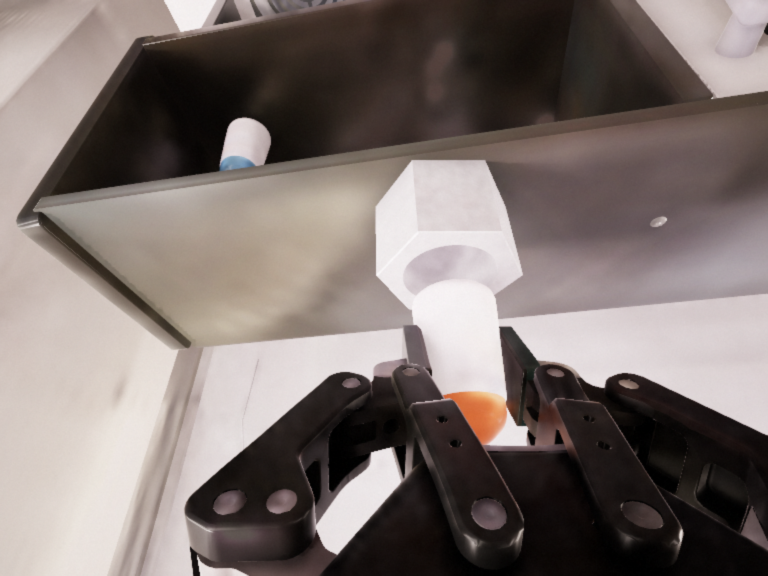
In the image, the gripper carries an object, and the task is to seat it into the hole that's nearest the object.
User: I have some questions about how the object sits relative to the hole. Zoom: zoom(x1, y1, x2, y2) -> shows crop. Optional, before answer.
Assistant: zoom(310, 180, 600, 470)
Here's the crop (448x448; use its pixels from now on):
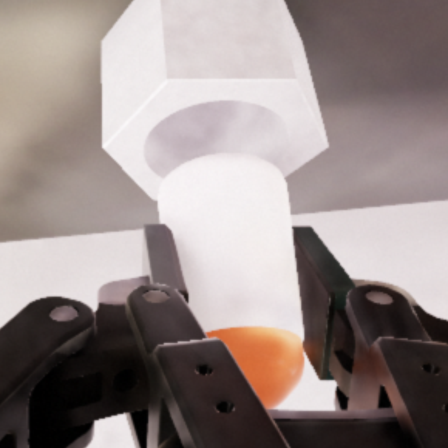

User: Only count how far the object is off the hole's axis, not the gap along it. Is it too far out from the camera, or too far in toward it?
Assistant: Too far out from the camera, 7 mm.

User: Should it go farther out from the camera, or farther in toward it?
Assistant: Farther in toward the camera, 7 mm.

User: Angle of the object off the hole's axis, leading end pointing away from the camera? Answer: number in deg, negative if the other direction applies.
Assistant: -1
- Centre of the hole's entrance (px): (216, 148)
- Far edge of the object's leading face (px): (224, 213)
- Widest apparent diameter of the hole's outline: 148 px
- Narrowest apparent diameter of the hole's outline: 86 px
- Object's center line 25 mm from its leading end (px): (230, 267)
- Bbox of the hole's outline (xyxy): [143, 100, 290, 188]
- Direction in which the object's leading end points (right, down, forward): [-0.01, -0.83, 0.56]
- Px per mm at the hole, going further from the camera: 2.2
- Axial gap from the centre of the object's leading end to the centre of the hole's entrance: 7 mm
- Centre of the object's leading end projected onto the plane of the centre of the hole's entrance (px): (217, 162)
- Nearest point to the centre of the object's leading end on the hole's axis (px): (218, 170)
